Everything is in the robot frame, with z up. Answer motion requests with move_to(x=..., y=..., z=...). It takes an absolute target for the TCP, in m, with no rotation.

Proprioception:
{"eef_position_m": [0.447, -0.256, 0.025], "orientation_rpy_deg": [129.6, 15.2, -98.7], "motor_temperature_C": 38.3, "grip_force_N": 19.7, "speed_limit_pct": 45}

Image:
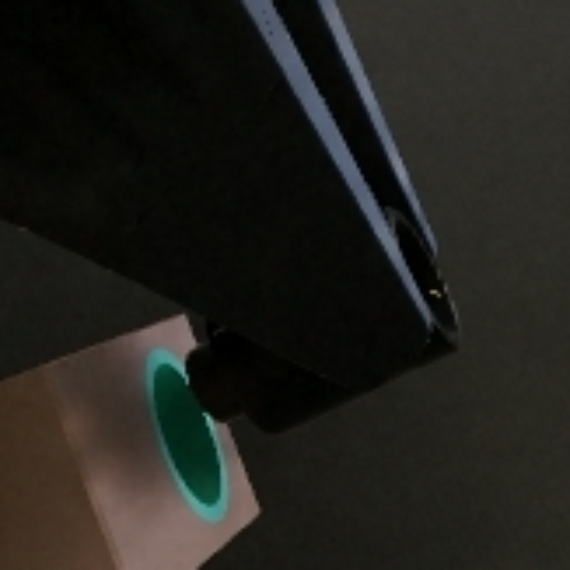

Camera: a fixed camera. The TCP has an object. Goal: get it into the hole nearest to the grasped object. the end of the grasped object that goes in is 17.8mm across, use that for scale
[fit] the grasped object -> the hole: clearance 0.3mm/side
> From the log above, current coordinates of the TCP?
[0.447, -0.256, 0.025]

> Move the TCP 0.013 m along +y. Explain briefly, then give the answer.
Now at [0.447, -0.256, 0.025]
Move by [0.000, 0.013, 0.000]
x: 0.447 + 0.000 = 0.447
y: -0.256 + 0.013 = -0.243
z: 0.025 + 0.000 = 0.025
=> move_to(x=0.447, y=-0.243, z=0.025)
